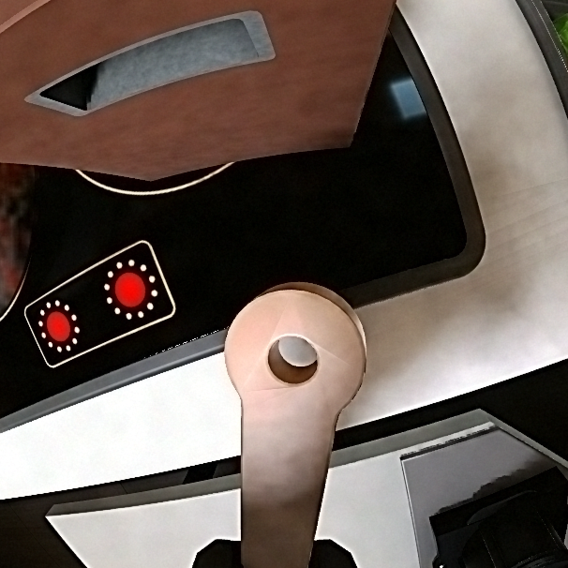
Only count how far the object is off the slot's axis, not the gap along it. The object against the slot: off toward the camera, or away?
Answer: away
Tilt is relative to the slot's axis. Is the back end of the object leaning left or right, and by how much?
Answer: Left, 10.7°
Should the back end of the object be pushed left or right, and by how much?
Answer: Right, 10.7°
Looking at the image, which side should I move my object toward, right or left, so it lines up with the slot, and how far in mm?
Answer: Left, 17.1 mm
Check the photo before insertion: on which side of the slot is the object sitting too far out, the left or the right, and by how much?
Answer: The right, 17.1 mm
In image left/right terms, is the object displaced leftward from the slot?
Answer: No
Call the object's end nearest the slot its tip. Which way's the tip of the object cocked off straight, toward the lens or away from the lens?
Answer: Toward
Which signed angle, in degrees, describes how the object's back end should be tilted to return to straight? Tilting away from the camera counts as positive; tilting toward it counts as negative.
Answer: -2.2°
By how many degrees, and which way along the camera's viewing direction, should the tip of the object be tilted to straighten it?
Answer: 2.2° away from the camera
